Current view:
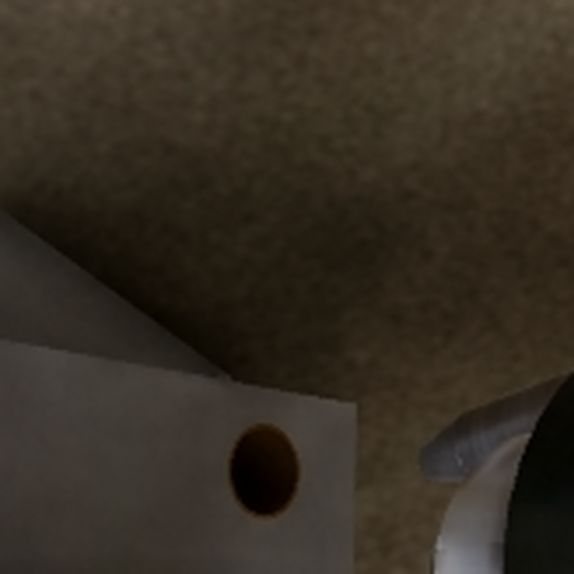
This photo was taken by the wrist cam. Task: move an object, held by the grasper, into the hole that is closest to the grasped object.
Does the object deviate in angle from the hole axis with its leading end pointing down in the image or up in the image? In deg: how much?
down, 1°
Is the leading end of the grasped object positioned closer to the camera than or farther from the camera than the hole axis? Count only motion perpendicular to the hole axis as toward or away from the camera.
closer
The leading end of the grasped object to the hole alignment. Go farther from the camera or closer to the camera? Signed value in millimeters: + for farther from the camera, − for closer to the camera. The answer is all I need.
3.5
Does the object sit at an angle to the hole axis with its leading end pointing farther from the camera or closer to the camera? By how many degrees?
closer, 3°
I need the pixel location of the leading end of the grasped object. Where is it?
(428, 462)
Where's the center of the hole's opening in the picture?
(264, 470)
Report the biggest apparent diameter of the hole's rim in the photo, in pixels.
87 px
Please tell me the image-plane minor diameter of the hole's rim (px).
65 px
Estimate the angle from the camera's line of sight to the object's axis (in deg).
56°
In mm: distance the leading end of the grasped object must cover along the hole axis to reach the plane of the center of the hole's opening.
23.9 mm
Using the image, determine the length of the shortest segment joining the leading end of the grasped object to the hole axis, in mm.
6.4 mm
